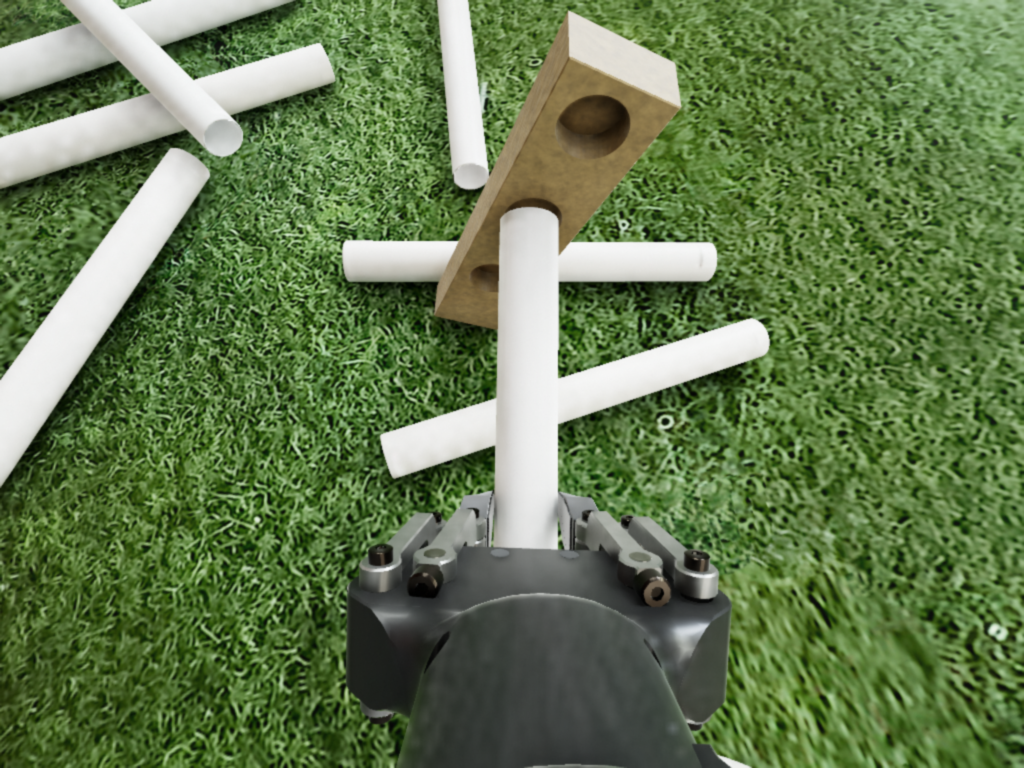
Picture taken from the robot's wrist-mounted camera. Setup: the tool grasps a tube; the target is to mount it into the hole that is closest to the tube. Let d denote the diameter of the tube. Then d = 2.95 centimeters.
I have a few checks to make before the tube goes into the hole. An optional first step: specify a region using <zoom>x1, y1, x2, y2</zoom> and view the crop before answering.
<zoom>370, 150, 660, 440</zoom>
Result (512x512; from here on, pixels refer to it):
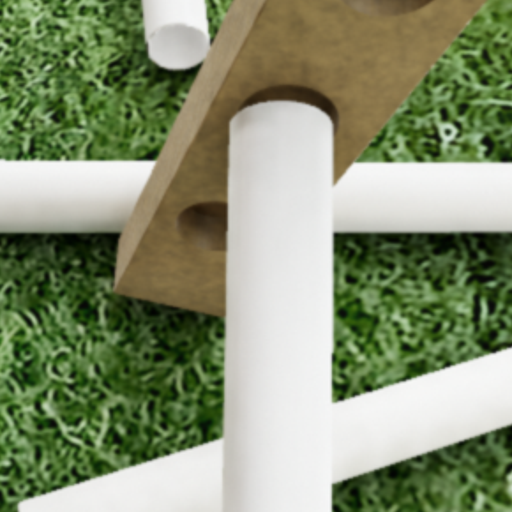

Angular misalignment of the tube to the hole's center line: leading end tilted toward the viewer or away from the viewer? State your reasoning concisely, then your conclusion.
Leading end at (280, 126)
50 mm back along its center line: (279, 294)
If it were straight, that would be at (277, 277)
The difference has a component of 22.0 px away from the viewer
At about 1.88 px/mm, that's 22.0 / 1.88 = 11.7 mm
Its rear end leans asin(11.7 / 50) = 14° that way, so its leading end points toward the viewer
Final answer: toward

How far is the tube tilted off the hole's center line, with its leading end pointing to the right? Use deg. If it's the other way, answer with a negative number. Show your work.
Leading end at (280, 126)
50 mm back along its center line: (279, 294)
If it were straight, that would be at (277, 277)
The difference has a component of 2.0 px to the right
At about 3.67 px/mm, that's 2.0 / 3.67 = 0.5 mm
Its rear end leans asin(0.5 / 50) = 1° that way, so its leading end points to the left
Final answer: -1

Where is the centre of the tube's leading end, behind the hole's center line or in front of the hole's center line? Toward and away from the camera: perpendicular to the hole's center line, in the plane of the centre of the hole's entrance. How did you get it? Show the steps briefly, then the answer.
Leading end at (280, 126), hole at (287, 122)
Gap along the axis ≈ 4.3 mm
Pushed straight in, it lands at (281, 114)
Its miss has a component of 8.1 px toward the viewer
Scale that way ≈ 2.39 px/mm
Offset = 8.1 / 2.39 = 3.4 mm
Final answer: in front
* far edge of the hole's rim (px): (286, 156)
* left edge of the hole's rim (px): (235, 122)
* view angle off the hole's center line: 49°
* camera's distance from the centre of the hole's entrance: 26.1 cm
